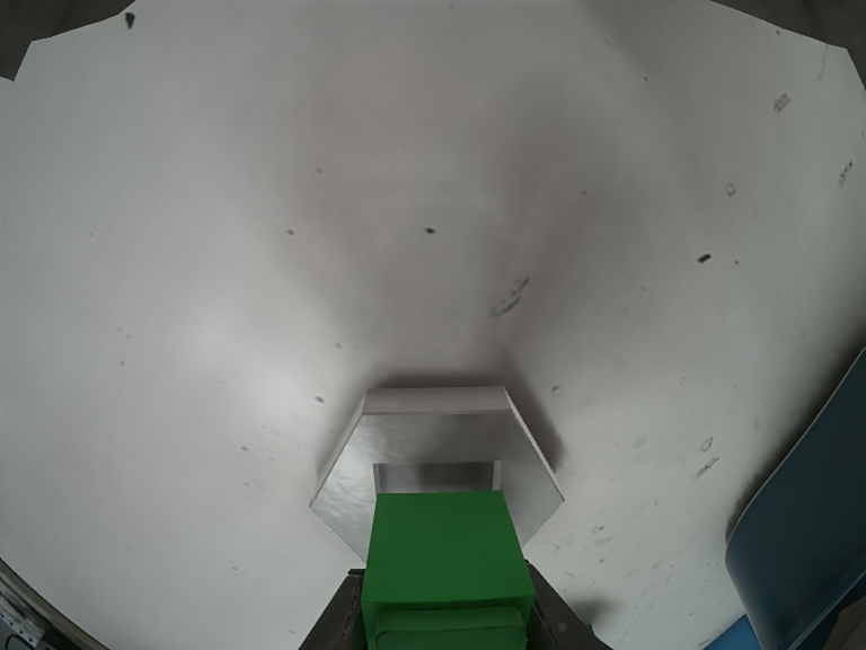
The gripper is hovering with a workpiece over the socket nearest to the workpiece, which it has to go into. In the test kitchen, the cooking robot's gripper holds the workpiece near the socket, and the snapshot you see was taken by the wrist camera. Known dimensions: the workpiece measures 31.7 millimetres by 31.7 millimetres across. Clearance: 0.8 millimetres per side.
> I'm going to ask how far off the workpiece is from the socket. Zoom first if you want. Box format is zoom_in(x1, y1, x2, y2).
zoom_in(300, 350, 600, 650)
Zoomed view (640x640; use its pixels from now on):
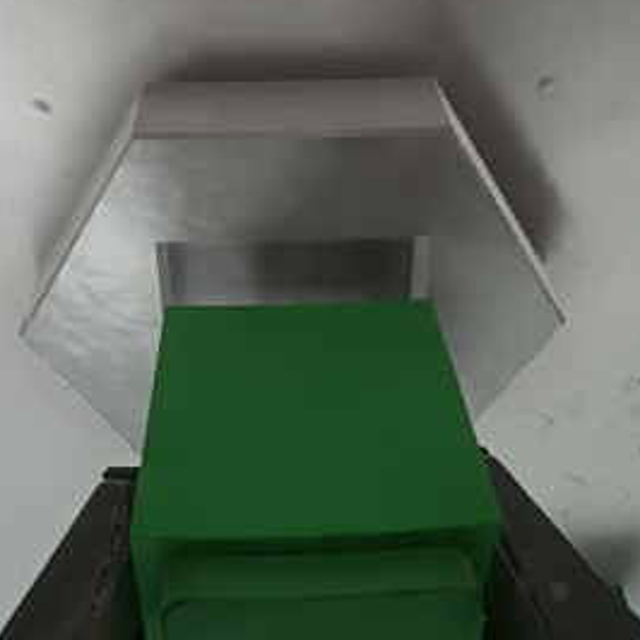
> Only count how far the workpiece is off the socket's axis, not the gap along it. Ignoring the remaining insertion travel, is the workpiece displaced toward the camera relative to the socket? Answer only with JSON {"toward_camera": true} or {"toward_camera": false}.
{"toward_camera": false}
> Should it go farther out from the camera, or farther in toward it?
Farther in toward the camera, 4.6 mm.
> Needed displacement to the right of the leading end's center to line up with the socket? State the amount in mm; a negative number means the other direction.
-0.3
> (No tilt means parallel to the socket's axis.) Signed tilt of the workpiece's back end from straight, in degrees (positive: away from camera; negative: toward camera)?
-7.5°
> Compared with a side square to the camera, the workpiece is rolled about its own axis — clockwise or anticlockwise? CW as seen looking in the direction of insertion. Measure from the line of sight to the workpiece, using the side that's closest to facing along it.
clockwise
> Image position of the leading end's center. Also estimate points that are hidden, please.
(299, 406)
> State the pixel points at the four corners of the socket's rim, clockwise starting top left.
(154, 241), (430, 235), (413, 421), (175, 427)
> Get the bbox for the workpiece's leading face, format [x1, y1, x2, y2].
[164, 297, 432, 494]
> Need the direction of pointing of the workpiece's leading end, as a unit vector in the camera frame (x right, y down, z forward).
[-0.03, -0.18, 0.98]
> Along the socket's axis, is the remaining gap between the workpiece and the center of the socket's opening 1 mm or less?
no
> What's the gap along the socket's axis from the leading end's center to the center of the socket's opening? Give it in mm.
7.4 mm
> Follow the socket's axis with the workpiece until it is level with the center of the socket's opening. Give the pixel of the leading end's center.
(297, 367)
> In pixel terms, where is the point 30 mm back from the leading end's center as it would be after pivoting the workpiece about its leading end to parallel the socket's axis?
(309, 603)
